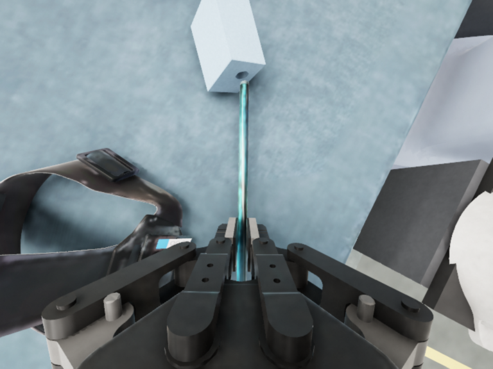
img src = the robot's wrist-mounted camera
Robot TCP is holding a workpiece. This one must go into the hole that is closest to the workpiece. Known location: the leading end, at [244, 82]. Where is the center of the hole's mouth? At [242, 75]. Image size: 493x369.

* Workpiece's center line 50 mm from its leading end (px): [243, 146]
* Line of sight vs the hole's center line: 63 degrees
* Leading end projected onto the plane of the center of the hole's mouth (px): [241, 71]

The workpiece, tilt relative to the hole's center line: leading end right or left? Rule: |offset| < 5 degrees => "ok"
Right

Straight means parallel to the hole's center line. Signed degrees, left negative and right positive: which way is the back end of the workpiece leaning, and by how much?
-15°

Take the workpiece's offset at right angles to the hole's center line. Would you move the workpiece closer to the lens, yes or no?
No

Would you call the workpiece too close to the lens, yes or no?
Yes

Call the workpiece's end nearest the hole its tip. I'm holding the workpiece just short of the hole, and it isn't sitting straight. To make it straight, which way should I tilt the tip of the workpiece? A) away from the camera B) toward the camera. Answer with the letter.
B
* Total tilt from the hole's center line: 16 degrees
